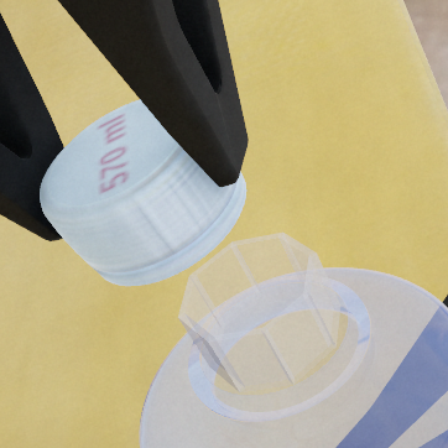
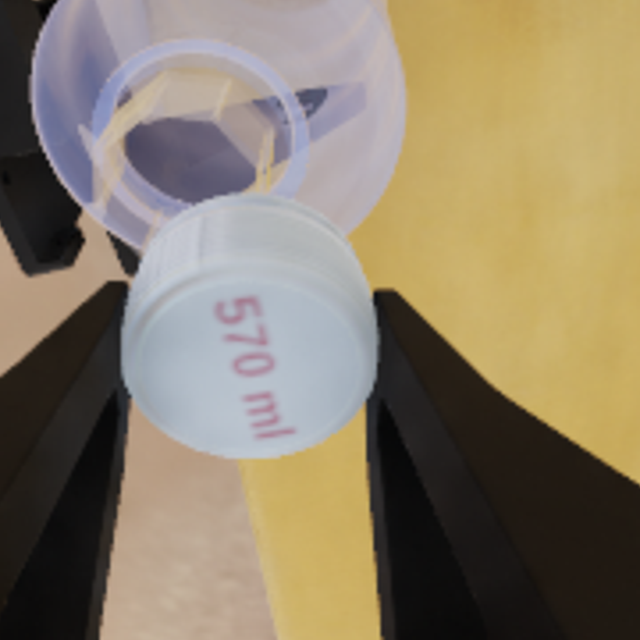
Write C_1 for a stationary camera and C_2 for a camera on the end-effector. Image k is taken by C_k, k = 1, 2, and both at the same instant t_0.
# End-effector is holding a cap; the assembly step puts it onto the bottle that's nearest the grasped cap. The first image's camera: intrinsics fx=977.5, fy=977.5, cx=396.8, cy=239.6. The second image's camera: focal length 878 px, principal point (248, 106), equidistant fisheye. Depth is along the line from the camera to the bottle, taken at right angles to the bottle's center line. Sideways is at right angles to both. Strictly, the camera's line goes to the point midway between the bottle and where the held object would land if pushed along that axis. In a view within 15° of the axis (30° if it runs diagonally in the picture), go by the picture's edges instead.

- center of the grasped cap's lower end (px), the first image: (171, 222)
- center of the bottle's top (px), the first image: (247, 284)
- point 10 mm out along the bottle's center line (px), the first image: (226, 246)
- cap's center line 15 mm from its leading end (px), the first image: (127, 164)
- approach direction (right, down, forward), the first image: [0.27, 0.70, 0.66]
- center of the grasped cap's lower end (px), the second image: (250, 290)
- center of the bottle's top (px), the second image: (177, 190)
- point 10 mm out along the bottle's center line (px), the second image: (164, 222)
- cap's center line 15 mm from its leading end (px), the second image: (249, 355)
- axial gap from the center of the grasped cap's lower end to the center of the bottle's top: 10.2 mm
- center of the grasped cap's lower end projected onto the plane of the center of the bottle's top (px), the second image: (257, 253)
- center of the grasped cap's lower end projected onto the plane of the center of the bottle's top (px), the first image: (193, 260)
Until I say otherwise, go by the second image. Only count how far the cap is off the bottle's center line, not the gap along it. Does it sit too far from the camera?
Yes.
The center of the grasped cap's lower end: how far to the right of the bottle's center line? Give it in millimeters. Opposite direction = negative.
14.2
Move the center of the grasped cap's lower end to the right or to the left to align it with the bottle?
left
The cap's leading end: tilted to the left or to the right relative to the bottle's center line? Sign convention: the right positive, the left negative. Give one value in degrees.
-5.7
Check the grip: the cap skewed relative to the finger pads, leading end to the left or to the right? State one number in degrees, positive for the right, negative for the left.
-0.4
